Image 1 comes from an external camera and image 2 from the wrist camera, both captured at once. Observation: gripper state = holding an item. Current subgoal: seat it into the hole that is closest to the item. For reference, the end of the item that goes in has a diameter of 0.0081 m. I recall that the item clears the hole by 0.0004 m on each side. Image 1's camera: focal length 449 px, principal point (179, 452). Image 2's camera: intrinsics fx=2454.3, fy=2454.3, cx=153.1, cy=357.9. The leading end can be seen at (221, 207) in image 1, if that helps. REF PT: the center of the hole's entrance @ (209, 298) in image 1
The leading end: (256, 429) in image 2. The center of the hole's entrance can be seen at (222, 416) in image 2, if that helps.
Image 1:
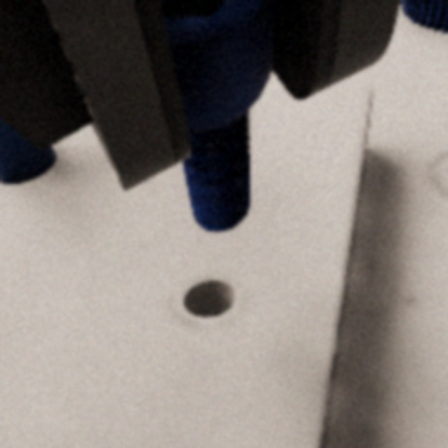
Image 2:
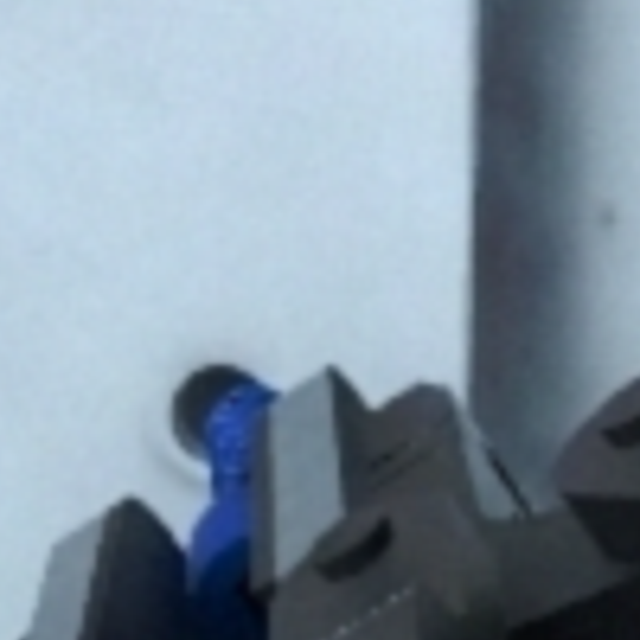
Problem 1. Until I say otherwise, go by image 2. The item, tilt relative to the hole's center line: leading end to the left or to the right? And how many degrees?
4.7° left
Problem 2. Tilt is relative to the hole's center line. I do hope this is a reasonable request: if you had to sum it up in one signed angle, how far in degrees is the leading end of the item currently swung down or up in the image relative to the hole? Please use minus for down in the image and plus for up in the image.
+22.3°
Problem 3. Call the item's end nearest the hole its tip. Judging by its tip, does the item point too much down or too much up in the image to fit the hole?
up
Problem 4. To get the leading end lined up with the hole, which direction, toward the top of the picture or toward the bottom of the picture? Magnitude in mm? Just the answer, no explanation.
0.1 mm down
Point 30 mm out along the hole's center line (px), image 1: (183, 96)
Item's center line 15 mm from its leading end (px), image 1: (211, 117)
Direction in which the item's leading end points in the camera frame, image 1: [0.17, 0.12, 0.98]
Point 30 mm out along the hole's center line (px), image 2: (207, 444)
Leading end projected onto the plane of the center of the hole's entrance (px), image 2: (260, 415)
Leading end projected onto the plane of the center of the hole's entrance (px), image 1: (229, 298)
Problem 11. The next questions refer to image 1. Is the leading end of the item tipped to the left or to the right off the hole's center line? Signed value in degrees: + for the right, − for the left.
1.7
